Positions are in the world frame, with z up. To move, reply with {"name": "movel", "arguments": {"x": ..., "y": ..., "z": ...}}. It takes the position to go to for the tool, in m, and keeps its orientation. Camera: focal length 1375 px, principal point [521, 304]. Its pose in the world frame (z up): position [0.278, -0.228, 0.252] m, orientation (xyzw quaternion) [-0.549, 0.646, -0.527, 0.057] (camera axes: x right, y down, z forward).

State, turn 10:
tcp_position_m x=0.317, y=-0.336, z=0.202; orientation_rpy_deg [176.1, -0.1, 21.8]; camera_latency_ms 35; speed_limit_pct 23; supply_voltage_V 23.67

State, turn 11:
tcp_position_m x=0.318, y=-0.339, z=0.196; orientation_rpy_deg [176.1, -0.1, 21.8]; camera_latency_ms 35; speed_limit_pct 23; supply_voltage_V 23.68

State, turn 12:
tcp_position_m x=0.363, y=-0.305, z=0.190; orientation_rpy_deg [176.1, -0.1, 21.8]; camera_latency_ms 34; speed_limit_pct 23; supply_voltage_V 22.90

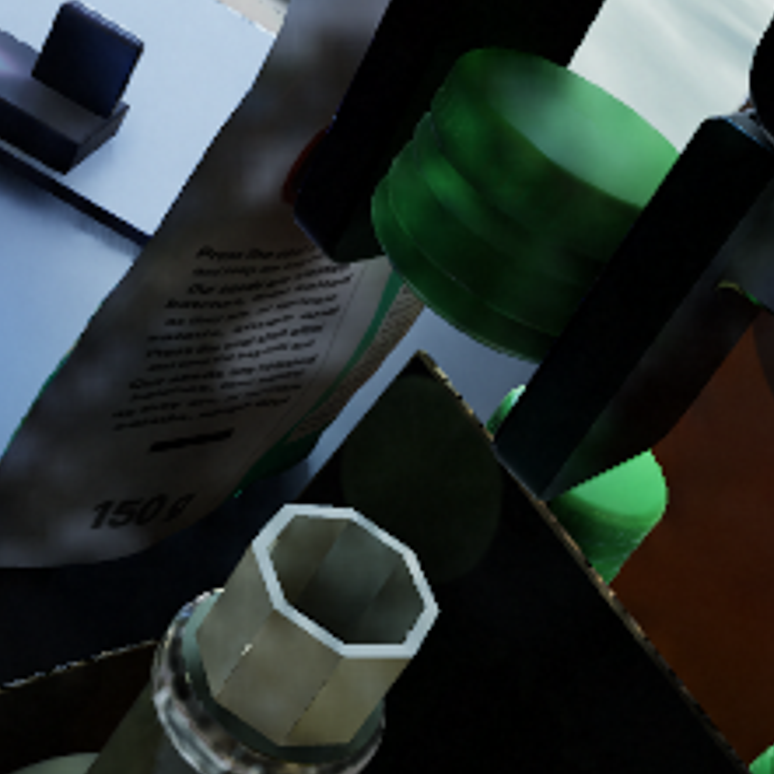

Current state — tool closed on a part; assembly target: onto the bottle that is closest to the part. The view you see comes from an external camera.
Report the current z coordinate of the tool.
0.190 m
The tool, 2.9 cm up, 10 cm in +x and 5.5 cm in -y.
{"name": "movel", "arguments": {"x": 0.463, "y": -0.360, "z": 0.219}}
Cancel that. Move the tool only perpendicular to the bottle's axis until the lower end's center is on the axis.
{"name": "movel", "arguments": {"x": 0.358, "y": -0.307, "z": 0.190}}
